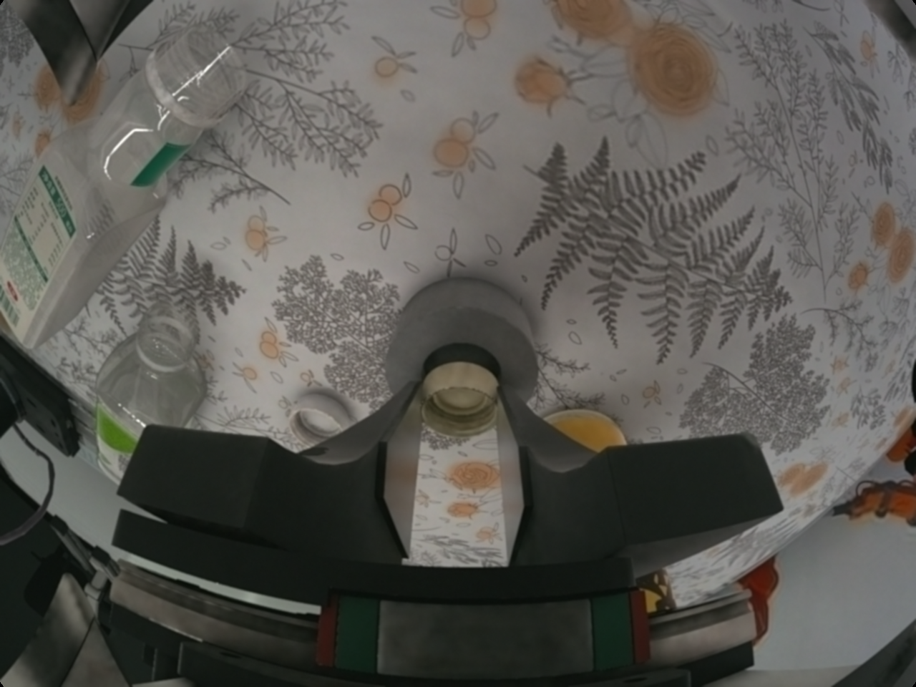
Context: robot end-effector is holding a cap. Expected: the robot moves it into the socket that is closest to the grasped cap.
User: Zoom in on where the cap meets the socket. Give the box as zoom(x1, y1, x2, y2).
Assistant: zoom(390, 310, 530, 450)
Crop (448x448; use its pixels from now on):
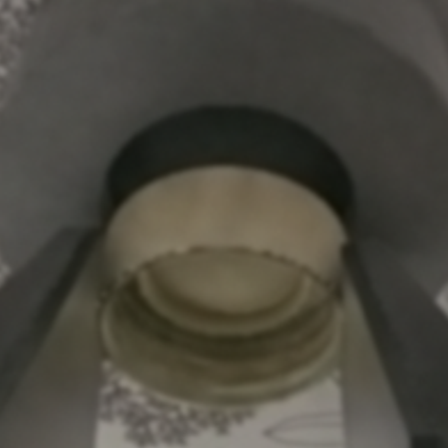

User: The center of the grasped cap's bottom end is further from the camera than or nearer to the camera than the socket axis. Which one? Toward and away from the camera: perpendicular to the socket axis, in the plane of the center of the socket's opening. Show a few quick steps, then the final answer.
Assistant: Leading end at (226, 253), socket at (227, 214)
Gap along the axis ≈ 4.2 mm
Pushed straight in, it lands at (227, 233)
Its miss has a component of 18.9 px further from the camera
Scale that way ≈ 6.28 px/mm
Offset = 18.9 / 6.28 = 3.0 mm
=> further

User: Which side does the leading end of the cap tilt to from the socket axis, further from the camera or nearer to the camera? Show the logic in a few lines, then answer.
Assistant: If it were straight, the cap would be seen about 39° from end-on
It's seen about 47° from end-on
Its back end leans 47 - 39 = 8° further from the camera, so its leading end points nearer to the camera
=> nearer
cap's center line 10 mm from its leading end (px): (224, 314)
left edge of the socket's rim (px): (98, 207)
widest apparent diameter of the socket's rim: 258 px
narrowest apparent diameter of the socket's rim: 207 px
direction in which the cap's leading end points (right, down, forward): [0.03, -0.64, 0.76]
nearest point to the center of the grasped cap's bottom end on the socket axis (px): (226, 234)
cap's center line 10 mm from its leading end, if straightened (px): (223, 306)
